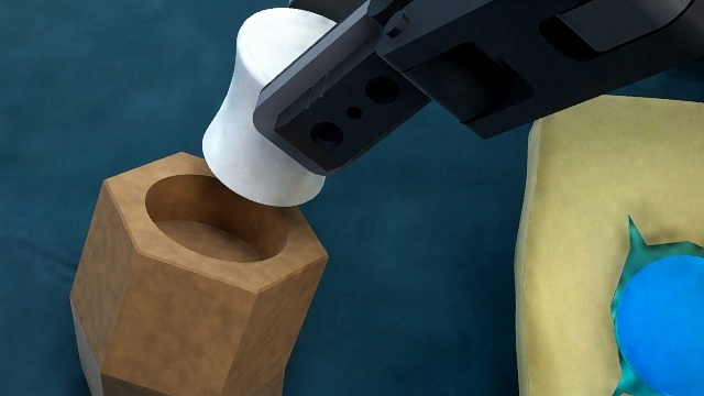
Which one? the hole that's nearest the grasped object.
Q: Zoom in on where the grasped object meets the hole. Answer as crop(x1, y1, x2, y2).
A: crop(60, 0, 430, 370)
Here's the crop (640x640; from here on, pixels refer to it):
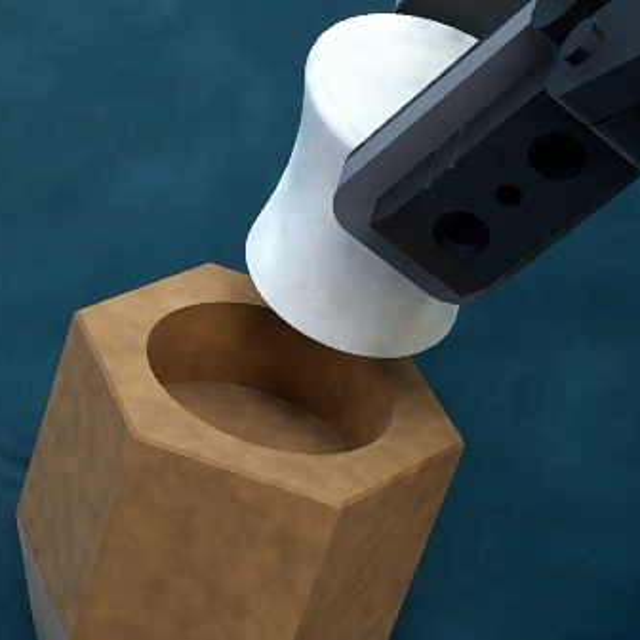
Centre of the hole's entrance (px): (272, 375)
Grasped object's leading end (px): (353, 274)
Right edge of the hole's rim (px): (393, 417)
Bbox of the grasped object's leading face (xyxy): [245, 196, 458, 357]
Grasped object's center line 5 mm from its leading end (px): (365, 247)
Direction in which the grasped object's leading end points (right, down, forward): [-0.35, 0.67, 0.65]
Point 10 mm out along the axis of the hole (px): (294, 309)
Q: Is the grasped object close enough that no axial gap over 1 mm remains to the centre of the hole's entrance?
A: No
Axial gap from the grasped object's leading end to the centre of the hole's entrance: 8.8 mm
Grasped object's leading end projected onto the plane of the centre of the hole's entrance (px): (333, 331)
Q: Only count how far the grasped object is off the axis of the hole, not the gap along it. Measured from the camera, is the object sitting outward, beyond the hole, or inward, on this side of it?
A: Outward
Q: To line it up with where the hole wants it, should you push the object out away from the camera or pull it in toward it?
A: Pull in
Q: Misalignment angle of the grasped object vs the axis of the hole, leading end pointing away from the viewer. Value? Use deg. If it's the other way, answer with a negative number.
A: 12
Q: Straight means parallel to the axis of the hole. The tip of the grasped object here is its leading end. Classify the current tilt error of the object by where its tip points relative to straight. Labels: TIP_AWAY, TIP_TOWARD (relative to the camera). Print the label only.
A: TIP_AWAY
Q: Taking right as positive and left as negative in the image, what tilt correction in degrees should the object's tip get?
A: 4°
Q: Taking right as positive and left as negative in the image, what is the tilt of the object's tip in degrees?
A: -4°
